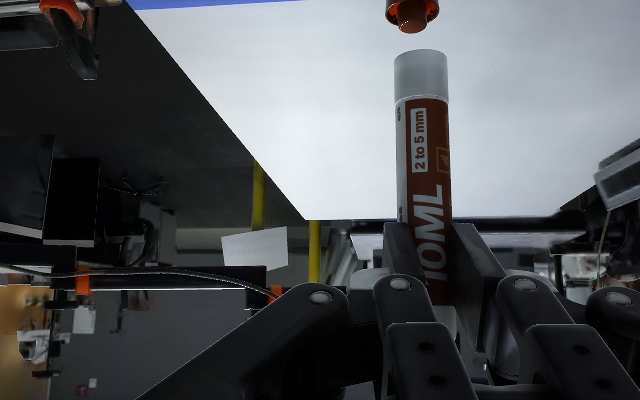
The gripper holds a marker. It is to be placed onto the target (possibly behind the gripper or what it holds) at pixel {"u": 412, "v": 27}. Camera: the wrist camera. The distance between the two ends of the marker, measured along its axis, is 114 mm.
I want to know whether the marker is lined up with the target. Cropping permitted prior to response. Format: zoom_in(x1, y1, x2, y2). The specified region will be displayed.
zoom_in(310, 0, 540, 230)
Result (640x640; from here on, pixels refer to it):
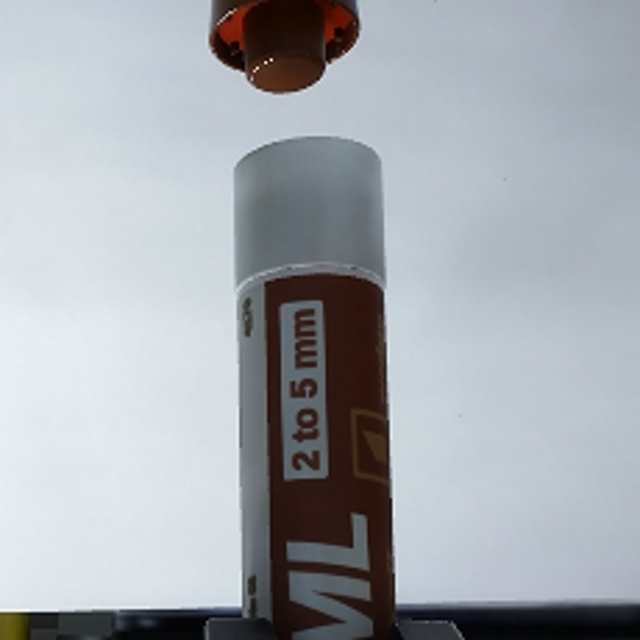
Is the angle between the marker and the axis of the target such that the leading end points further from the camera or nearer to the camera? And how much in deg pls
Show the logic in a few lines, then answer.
If it were straight, the marker would be seen about 64° from end-on
It's seen about 65° from end-on
Its rear end leans 65 - 64 = 1° further from the camera, so its leading end points nearer to the camera
Answer: Nearer, 1 degree
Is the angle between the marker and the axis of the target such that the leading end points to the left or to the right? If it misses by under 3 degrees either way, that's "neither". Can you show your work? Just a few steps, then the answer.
Leading end at (306,168)
50 mm back along its center line: (317,573)
If it were straight, that would be at (323,571)
The difference has a component of 6.5 px to the left
At about 8.86 px/mm, that's 6.5 / 8.86 = 0.7 mm
Its rear end leans asin(0.7 / 50) = 1° that way, so its leading end points to the right
Answer: neither
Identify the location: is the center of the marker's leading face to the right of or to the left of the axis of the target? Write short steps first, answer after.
Leading end at (306,168), target at (285,76)
Gap along the axis ≈ 14.5 mm
Pushed straight on, it lands at (302,60)
Its miss has a component of 17.3 px to the right
Scale that way ≈ 8.17 px/mm
Offset = 17.3 / 8.17 = 2.1 mm
Answer: Right
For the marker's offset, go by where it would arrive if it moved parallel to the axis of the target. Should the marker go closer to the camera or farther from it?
Farther
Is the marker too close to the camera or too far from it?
Too close
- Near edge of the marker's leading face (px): (305,135)
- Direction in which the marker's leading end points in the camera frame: [0.01, -0.98, 0.19]
